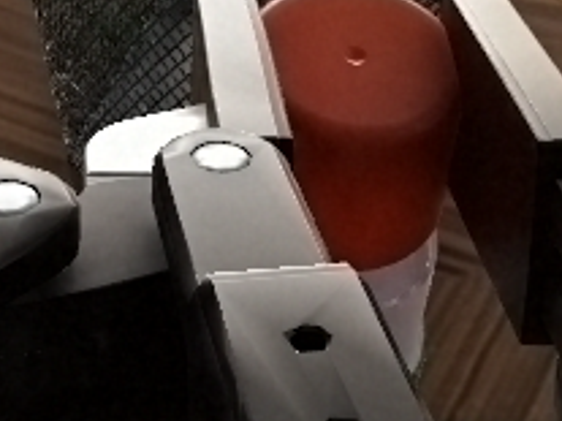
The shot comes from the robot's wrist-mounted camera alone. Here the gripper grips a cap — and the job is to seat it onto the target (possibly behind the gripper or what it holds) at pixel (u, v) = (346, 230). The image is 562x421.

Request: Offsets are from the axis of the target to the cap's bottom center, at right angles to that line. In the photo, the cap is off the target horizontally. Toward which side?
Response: The left side
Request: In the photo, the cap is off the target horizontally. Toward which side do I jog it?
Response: The right side
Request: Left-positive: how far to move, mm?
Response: -2.6 mm
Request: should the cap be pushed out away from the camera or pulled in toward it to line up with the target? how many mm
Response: pushed out away from the camera, 3.4 mm
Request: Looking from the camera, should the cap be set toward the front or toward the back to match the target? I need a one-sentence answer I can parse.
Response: It should be set toward the back.
